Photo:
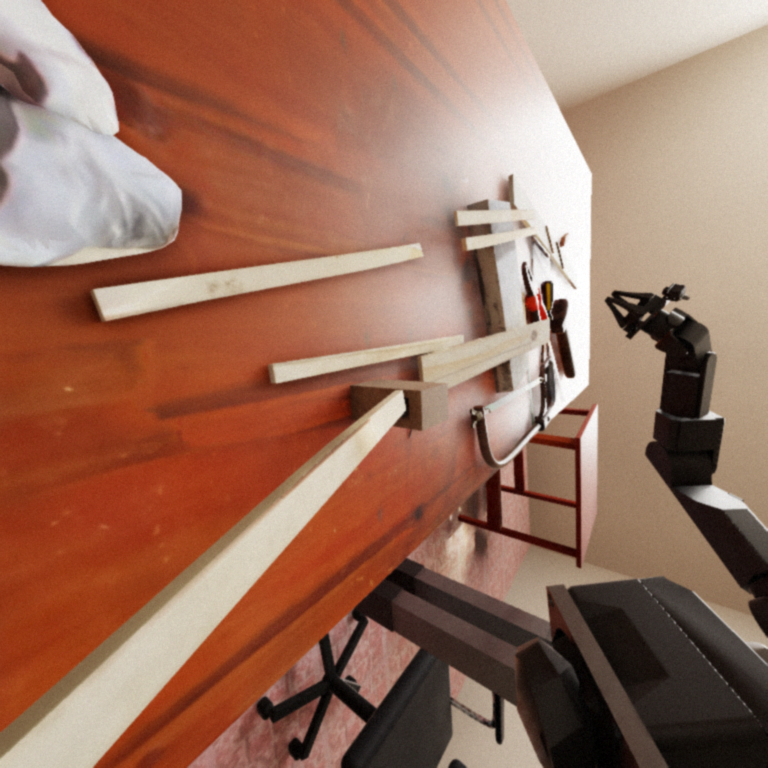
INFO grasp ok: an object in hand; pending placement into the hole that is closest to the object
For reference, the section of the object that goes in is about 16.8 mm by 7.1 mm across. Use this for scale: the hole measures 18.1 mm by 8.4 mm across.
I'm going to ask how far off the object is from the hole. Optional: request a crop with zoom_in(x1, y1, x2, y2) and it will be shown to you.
zoom_in(330, 350, 440, 460)
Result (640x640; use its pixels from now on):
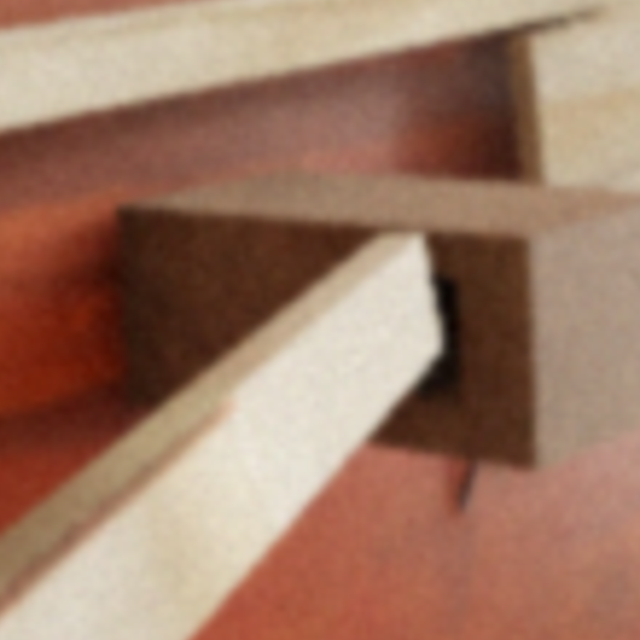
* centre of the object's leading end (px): x=412, y=291
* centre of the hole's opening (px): x=434, y=339
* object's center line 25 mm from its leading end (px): x=343, y=359
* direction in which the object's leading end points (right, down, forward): [0.37, -0.28, 0.89]
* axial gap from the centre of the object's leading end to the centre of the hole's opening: 15.0 mm
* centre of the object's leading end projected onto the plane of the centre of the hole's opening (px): x=477, y=271
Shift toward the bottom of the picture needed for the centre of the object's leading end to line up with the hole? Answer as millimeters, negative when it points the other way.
7.0
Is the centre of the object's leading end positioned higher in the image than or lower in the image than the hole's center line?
higher
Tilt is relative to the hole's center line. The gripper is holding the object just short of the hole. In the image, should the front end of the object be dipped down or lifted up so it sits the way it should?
down
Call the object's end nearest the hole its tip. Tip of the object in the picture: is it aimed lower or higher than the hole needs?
higher
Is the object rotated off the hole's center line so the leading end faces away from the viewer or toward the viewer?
away
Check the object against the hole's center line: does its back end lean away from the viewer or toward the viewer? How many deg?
13 degrees toward
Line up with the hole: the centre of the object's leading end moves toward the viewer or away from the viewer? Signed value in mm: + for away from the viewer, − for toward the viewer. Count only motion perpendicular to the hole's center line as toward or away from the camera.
10.5
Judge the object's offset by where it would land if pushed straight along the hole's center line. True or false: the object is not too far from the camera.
True
